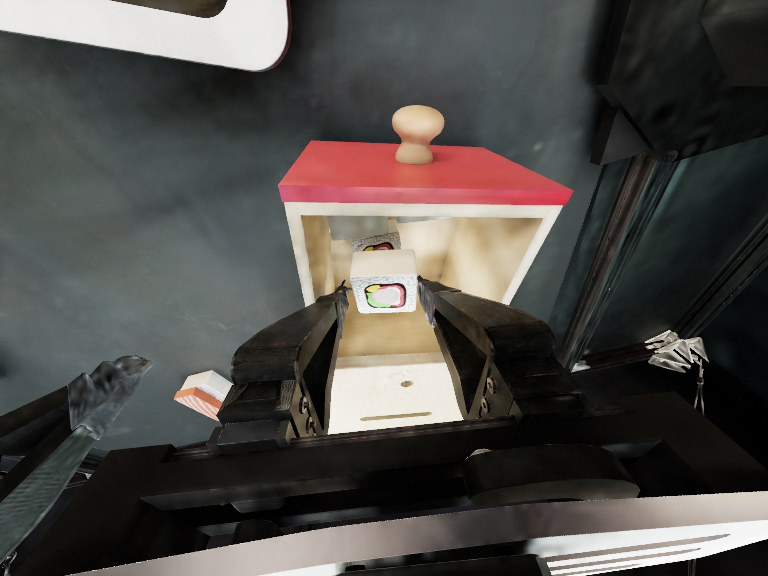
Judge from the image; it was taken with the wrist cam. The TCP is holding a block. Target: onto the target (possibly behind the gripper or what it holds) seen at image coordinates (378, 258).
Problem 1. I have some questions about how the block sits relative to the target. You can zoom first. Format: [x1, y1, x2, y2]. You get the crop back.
[300, 160, 460, 320]
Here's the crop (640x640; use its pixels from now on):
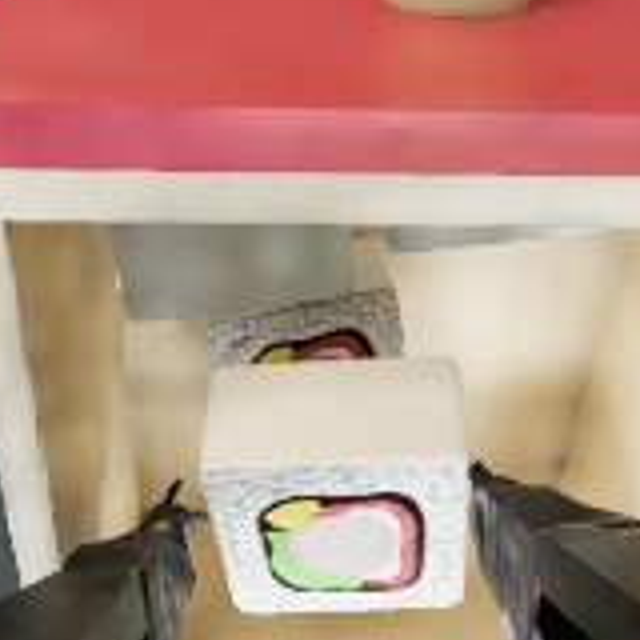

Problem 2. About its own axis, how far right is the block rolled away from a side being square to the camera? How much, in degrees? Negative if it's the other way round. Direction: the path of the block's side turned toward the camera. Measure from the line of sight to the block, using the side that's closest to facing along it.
-4

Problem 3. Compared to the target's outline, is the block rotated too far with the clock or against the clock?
with

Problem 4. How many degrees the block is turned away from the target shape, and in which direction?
6° clockwise

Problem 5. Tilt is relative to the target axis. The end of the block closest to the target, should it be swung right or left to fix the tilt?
It should be swung left.

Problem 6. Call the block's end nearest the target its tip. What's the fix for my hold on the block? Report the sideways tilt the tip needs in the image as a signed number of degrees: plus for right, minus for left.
-7°

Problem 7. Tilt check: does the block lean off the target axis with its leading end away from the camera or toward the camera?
toward

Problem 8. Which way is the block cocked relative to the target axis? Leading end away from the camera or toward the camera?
toward

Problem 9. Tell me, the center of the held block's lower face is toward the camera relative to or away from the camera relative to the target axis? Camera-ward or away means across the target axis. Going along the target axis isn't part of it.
toward

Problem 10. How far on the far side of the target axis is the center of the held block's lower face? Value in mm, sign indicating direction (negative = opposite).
-9.2

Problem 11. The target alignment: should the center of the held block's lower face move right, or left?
left

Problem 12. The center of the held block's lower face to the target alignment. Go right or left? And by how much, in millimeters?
3.3 mm left

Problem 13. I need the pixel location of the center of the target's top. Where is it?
(315, 394)

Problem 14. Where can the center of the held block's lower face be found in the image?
(341, 437)

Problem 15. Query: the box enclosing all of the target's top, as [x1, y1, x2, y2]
[195, 288, 422, 486]

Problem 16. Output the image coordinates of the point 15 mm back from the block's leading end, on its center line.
(341, 511)

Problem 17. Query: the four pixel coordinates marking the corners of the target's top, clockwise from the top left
(195, 333), (395, 288), (422, 447), (246, 486)

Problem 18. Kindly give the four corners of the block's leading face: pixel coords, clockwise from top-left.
(207, 360), (461, 347), (453, 500), (244, 509)

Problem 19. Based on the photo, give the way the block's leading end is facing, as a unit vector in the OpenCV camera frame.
[0.00, -0.81, 0.59]

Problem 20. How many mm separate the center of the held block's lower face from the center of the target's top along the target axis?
27.3 mm

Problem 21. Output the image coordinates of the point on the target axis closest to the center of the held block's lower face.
(329, 483)
